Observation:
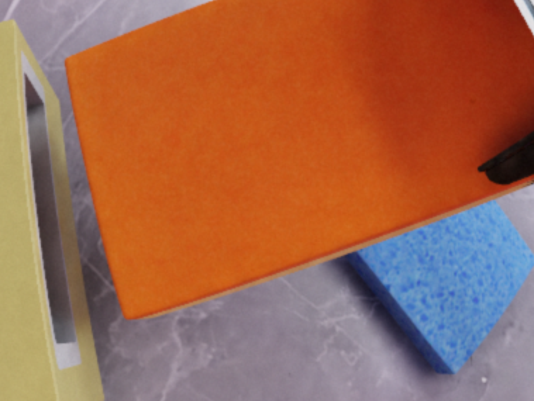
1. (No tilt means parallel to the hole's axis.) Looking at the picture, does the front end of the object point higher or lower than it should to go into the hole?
lower

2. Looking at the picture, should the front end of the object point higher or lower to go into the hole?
higher

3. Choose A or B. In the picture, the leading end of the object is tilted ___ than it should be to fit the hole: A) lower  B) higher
A

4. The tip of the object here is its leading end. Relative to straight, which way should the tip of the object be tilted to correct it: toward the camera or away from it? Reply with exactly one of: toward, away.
toward

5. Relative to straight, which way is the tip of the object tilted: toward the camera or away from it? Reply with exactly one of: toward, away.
away

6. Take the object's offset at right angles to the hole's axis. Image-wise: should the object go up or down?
Down
